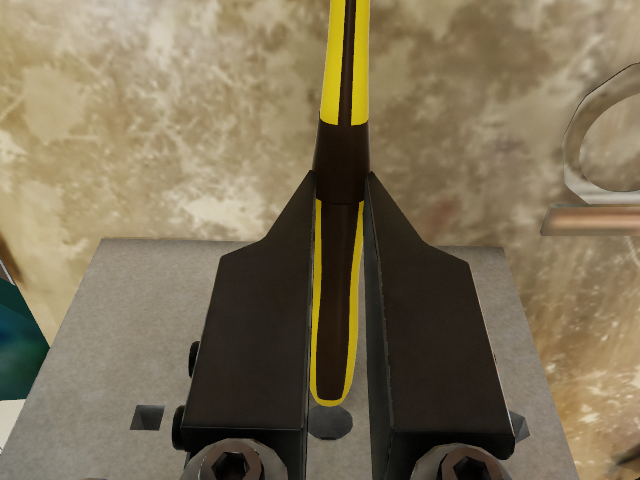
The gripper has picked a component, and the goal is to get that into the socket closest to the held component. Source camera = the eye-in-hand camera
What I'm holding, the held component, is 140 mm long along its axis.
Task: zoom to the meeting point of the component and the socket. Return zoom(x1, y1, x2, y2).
zoom(240, 260, 460, 480)
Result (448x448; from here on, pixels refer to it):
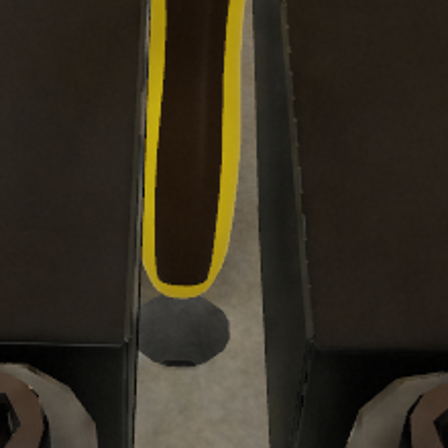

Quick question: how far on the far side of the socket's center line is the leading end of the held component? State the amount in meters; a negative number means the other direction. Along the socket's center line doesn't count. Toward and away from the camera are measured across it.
0.0051

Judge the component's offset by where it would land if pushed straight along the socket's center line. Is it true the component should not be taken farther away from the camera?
Yes

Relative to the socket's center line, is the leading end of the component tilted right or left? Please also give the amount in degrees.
1° left
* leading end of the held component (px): [180, 289]
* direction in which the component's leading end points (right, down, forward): [-0.02, 0.78, 0.62]
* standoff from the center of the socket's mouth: 0.0009 m
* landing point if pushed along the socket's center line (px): [180, 293]
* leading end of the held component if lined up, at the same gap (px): [179, 325]
